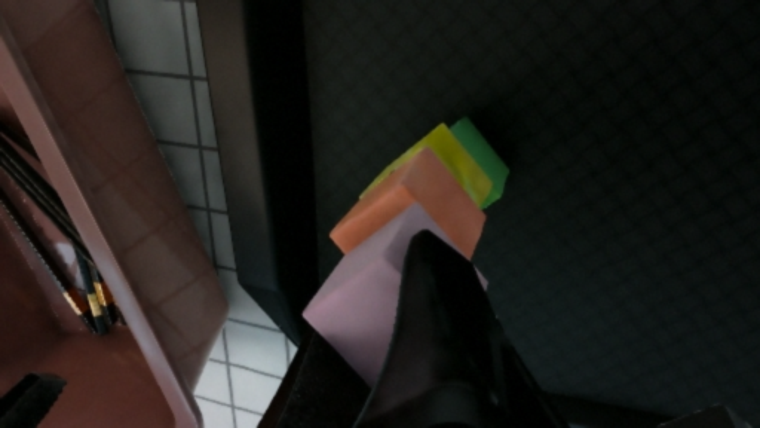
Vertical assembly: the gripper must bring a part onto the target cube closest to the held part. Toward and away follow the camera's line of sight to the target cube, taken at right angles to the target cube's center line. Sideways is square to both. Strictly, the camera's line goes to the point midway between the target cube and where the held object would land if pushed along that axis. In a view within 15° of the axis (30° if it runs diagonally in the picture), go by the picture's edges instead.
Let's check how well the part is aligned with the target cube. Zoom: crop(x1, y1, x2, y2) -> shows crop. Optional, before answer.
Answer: crop(220, 78, 570, 428)
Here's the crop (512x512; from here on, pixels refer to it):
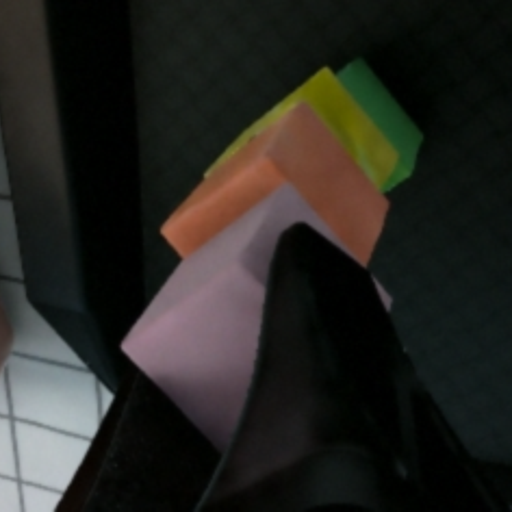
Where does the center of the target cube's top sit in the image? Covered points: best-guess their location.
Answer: (258, 251)
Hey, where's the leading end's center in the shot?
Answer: (283, 279)
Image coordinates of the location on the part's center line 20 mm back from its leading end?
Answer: (258, 330)
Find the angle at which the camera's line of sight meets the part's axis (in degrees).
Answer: 34
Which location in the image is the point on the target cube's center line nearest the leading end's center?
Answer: (254, 257)
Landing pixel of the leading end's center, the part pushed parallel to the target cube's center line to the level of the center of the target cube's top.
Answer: (286, 273)
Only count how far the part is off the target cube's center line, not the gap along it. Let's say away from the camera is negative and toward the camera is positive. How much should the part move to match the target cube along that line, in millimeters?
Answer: +1.2 mm
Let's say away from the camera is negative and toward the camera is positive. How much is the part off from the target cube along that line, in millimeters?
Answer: -1.2 mm
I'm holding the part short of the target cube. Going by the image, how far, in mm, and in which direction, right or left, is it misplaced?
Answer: 7.8 mm, right
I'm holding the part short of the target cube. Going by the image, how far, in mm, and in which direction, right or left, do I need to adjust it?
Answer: 7.8 mm, left
